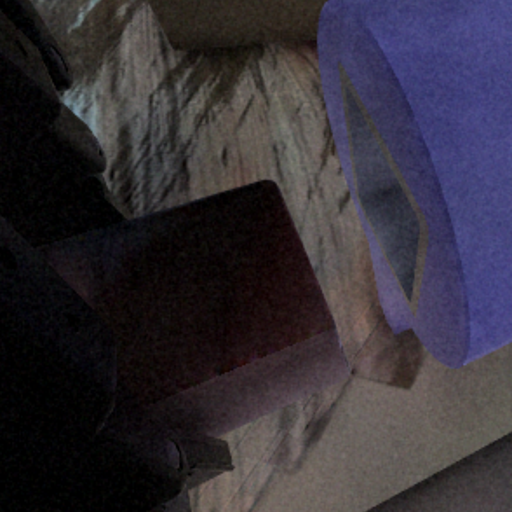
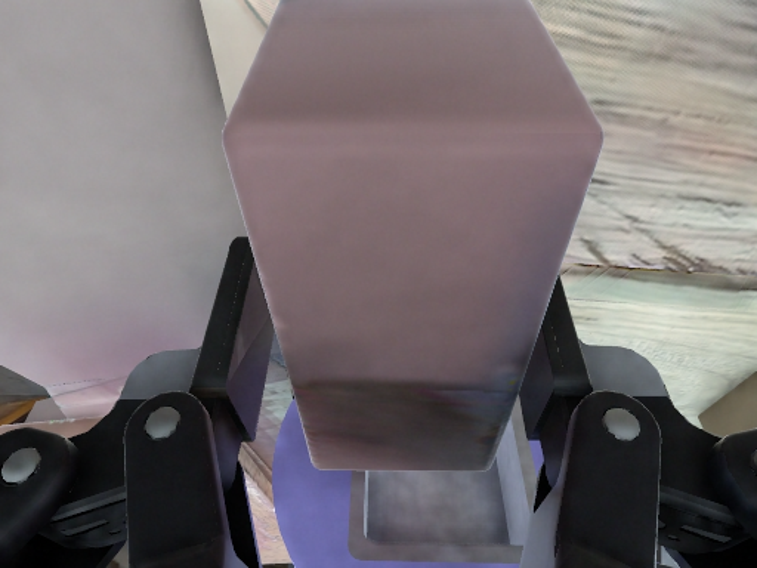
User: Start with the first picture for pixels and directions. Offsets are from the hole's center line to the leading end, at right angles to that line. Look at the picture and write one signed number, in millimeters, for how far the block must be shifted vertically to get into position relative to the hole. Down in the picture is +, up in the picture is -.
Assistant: -15.9 mm
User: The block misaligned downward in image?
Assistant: Yes
